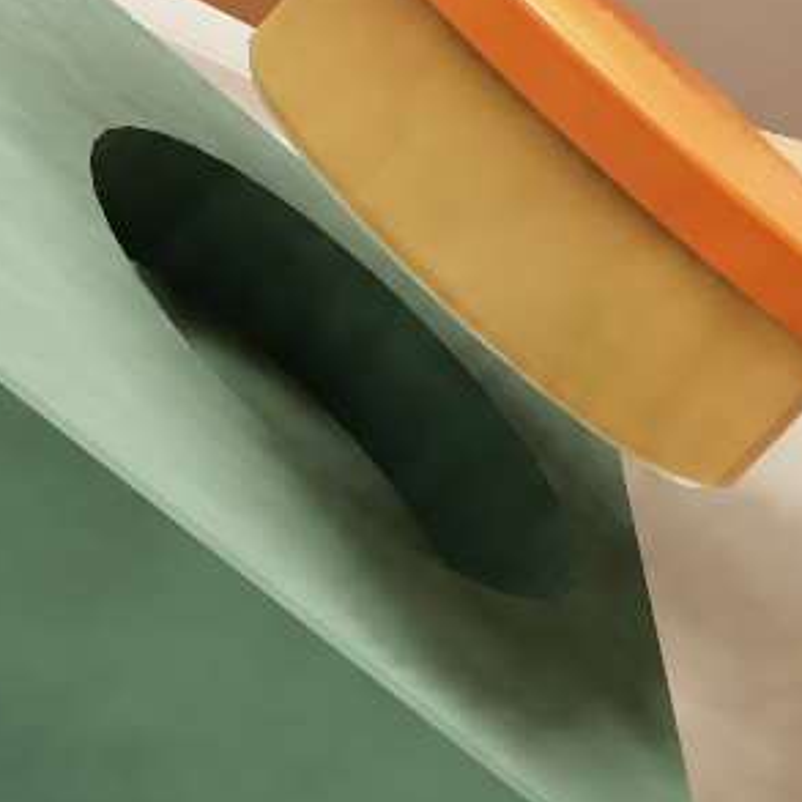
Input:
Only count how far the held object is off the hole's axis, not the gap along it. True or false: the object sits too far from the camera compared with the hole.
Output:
False
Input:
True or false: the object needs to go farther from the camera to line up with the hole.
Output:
True
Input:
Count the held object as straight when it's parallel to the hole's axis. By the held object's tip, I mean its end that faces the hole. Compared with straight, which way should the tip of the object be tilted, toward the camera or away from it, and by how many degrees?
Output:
Away from the camera, 4.3°
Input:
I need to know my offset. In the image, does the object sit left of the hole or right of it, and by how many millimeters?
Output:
Right of it, 4.4 mm
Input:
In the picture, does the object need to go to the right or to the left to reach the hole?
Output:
It needs to go to the left.
